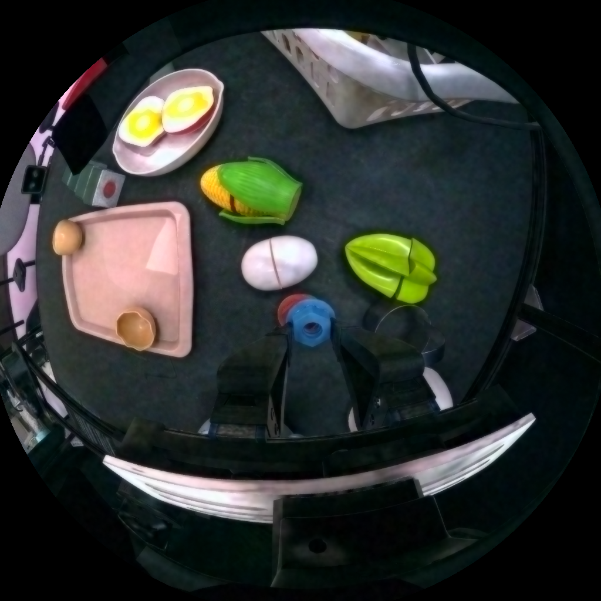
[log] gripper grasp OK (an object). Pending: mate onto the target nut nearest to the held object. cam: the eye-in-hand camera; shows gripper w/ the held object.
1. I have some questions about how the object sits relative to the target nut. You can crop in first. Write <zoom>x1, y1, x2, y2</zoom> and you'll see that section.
<zoom>260, 270, 370, 380</zoom>
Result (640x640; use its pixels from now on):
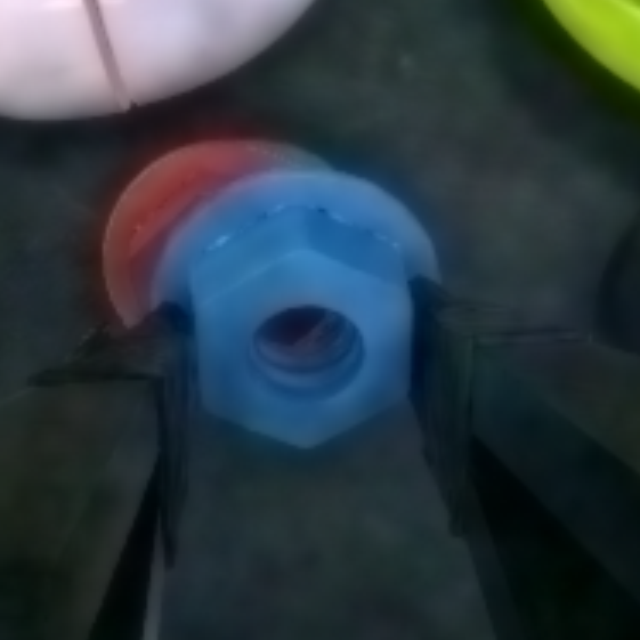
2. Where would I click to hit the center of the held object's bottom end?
(295, 293)
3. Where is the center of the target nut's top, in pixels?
(228, 290)
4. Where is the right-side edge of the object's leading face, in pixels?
(438, 278)
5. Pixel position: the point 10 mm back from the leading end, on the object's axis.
(303, 340)
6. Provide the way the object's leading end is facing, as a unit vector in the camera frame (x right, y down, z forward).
[-0.04, -0.44, 0.89]
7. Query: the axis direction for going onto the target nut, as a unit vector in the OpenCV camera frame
[-0.02, -0.26, 0.96]
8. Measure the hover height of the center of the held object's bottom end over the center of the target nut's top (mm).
13 mm
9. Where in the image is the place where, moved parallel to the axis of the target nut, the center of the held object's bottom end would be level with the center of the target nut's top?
(289, 257)
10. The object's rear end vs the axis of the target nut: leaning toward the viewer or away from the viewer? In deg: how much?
away, 11.2°
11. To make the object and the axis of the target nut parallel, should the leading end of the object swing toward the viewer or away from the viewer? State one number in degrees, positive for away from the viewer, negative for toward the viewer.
11.2
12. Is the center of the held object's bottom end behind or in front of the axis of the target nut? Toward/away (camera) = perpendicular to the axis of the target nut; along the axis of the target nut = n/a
in front
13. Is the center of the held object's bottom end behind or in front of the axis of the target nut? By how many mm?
in front, 4 mm
